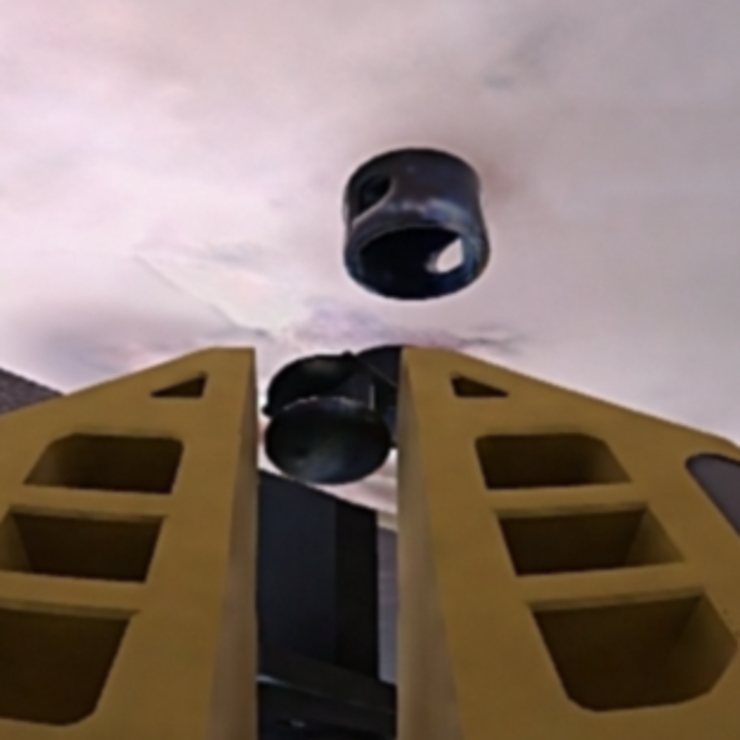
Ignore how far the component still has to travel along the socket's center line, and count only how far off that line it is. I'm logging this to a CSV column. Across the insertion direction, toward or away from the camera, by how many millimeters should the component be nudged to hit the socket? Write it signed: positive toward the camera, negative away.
6
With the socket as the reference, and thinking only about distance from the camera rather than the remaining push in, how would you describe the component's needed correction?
Closer to the camera
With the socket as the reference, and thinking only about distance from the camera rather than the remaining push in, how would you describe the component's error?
Further from the camera than the target
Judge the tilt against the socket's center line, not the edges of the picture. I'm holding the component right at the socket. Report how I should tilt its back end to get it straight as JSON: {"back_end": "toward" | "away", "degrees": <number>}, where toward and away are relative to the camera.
{"back_end": "away", "degrees": 16}
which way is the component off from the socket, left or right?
left
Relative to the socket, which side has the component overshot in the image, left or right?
Left
